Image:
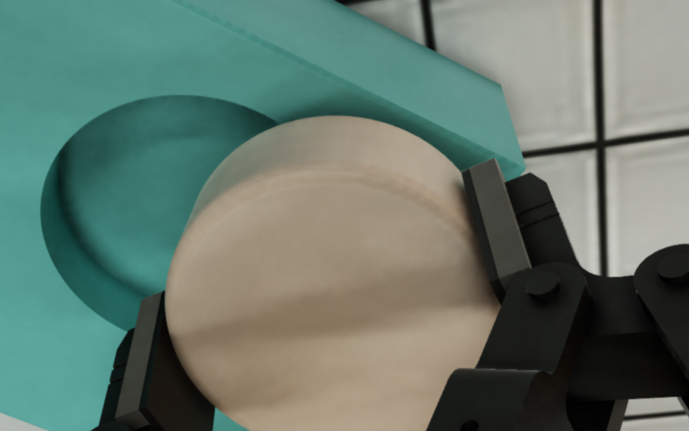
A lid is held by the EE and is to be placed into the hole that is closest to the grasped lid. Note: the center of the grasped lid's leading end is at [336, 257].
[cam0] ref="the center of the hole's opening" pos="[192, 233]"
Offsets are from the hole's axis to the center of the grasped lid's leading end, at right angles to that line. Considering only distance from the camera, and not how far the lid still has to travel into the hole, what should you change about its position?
Move it farther from the camera
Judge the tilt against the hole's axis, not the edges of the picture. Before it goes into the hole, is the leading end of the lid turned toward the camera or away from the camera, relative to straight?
away
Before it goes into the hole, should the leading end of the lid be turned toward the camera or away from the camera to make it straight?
toward
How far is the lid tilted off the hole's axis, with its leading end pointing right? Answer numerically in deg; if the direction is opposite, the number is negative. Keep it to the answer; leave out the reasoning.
4
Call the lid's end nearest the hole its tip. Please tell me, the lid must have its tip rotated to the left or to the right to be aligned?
To the left.
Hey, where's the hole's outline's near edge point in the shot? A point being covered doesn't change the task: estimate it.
[202, 96]
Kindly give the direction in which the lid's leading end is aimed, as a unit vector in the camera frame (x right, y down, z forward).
[0.11, -0.44, 0.89]
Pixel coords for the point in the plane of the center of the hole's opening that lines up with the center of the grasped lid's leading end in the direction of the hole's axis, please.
[337, 237]
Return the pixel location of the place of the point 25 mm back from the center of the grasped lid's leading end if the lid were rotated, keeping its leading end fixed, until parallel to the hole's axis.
[336, 334]
